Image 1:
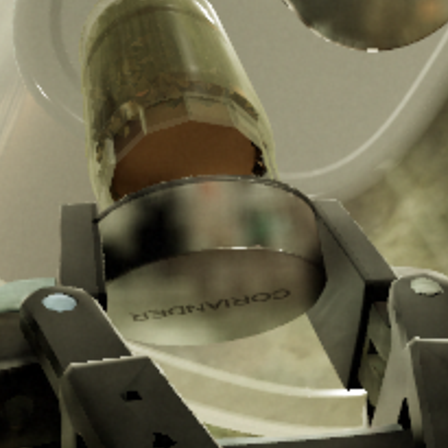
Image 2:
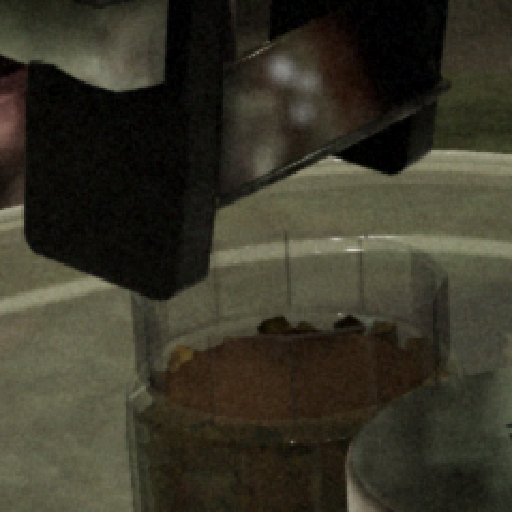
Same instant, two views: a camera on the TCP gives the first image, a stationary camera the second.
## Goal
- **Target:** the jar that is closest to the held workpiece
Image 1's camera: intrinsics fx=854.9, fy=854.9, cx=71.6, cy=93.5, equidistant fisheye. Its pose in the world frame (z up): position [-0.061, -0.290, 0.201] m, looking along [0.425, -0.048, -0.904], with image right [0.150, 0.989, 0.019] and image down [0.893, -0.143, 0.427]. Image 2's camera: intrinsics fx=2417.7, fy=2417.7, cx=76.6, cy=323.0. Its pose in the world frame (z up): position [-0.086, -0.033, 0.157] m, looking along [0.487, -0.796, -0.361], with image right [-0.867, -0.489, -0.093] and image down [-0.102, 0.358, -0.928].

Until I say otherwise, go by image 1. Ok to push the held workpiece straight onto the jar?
No. Swing the held workpiece's back end 7 degrees right and 26 degrees closer to the camera, pivoting on its leading end. Then guide it straight on.
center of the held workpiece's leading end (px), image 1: x=201, y=235
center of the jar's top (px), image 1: x=192, y=197
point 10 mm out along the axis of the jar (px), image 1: x=199, y=224
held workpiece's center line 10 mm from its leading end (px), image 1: x=206, y=282
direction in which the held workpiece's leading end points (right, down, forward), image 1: [-0.01, -0.79, 0.62]
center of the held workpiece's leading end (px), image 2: x=280, y=174
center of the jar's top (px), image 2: x=288, y=280
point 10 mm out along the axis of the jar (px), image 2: x=283, y=201
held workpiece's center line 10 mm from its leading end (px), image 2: x=243, y=97
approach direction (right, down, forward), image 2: [0.09, 0.93, 0.36]
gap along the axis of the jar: 13.4 mm
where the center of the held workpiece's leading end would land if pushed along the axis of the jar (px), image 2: x=287, y=280
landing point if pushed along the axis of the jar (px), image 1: x=192, y=197
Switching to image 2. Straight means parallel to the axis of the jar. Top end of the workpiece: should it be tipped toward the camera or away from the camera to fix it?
toward
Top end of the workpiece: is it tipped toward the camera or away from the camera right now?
away
